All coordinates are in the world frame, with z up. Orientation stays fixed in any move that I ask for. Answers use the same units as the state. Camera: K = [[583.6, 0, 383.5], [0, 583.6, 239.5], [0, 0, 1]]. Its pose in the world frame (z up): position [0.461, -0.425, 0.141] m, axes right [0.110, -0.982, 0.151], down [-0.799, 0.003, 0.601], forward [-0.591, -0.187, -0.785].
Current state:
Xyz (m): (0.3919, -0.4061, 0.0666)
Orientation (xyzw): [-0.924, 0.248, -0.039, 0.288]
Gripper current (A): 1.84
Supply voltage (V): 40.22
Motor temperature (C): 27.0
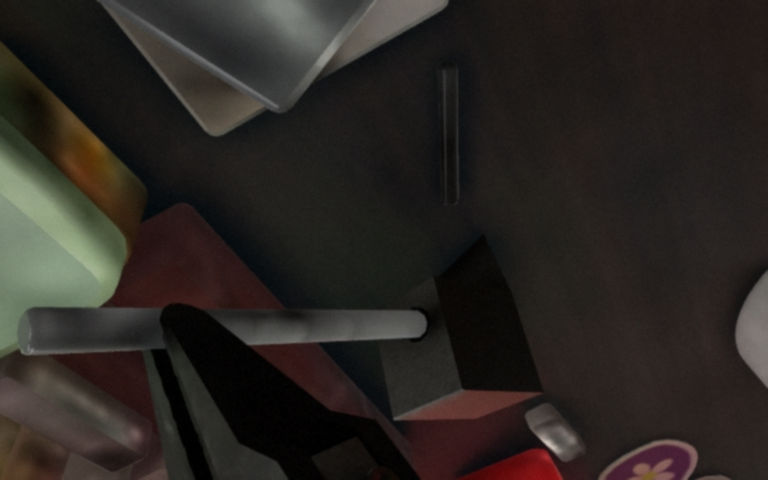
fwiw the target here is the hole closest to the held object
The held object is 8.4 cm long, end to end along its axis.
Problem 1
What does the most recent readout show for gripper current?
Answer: 1.84 A
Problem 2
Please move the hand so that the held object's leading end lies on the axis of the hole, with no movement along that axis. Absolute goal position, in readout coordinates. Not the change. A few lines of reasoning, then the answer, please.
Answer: Now at (0.3919, -0.4061, 0.0666)
Move by (-0.0013, 0.0013, -0.0016)
x: 0.3919 - 0.0013 = 0.3906
y: -0.4061 + 0.0013 = -0.4048
z: 0.0666 - 0.0016 = 0.0650
=> (0.3906, -0.4048, 0.0650)
